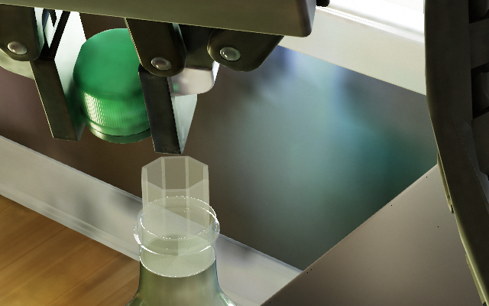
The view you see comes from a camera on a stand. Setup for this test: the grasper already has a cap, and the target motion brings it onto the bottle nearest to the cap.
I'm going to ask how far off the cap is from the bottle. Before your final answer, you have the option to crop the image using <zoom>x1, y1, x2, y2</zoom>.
<zoom>0, 0, 270, 270</zoom>
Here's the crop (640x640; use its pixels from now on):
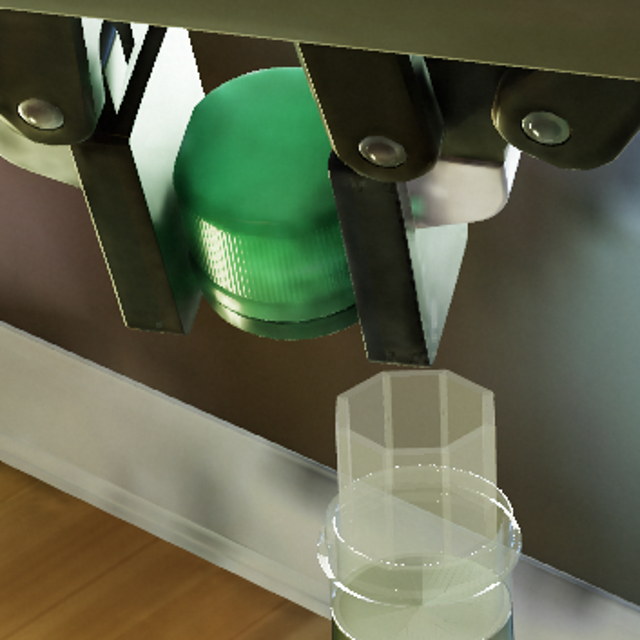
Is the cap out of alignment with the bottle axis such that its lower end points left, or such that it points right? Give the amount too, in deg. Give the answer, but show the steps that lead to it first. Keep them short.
Lower end at [301, 257]
20 mm back along its center line: [279, 148]
If it were straight, that would be at [293, 107]
The difference has a component of 14.7 px left
At about 8.68 px/mm, that's 14.7 / 8.68 = 1.7 mm
Its top leans asin(1.7 / 20) = 5° that way, so its lower end points right
Answer: Right, 5 degrees
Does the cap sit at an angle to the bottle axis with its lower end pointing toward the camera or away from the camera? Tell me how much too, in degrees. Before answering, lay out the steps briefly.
If it were straight, the cap would be seen about 61° from end-on
It's seen about 39° from end-on
Its top leans 61 - 39 = 22° toward the camera, so its lower end points away from the camera
Answer: Away, 22 degrees
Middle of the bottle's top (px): [415, 411]
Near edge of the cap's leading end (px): [307, 340]
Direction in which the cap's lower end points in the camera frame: [0.05, 0.60, 0.80]
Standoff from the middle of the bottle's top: 22.7 mm
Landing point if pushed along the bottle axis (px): [309, 416]
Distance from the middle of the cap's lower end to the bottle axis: 13.1 mm
